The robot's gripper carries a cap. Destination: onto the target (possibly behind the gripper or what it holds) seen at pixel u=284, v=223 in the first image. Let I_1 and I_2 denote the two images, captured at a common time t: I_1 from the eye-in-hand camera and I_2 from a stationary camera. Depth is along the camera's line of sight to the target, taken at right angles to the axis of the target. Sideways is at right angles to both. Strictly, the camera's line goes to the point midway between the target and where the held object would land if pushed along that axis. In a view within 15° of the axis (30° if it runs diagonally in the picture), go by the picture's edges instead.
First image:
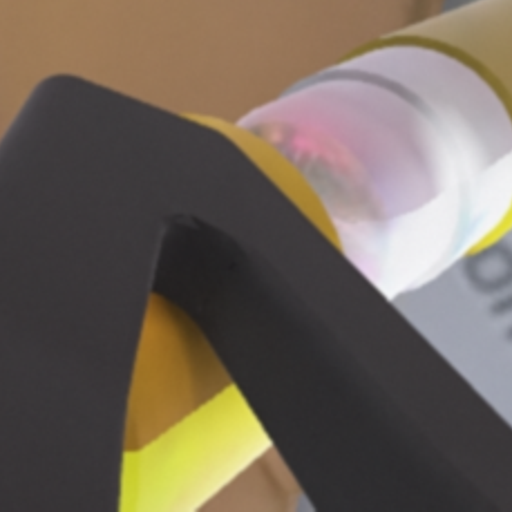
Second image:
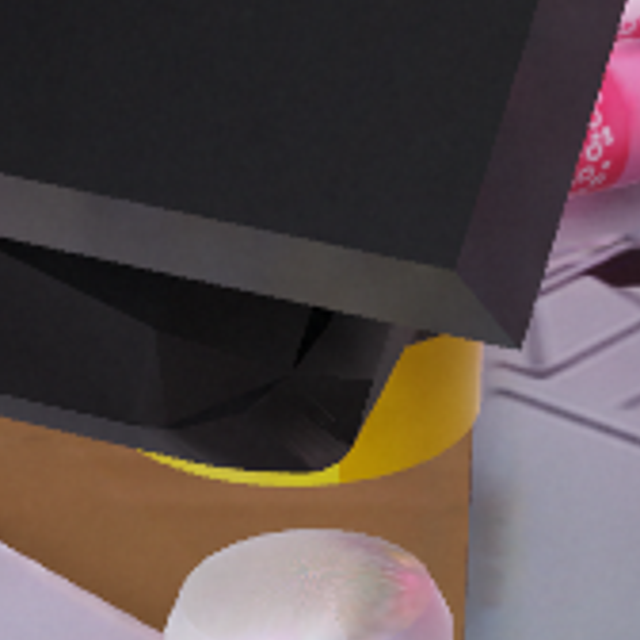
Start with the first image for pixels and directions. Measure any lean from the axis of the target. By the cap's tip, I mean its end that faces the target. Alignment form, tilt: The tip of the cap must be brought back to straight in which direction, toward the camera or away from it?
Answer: The tip must be brought back 3° toward the camera.
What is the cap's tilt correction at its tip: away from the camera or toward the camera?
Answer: The tip needs 3° toward the camera.
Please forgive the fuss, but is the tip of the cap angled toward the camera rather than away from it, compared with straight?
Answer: No
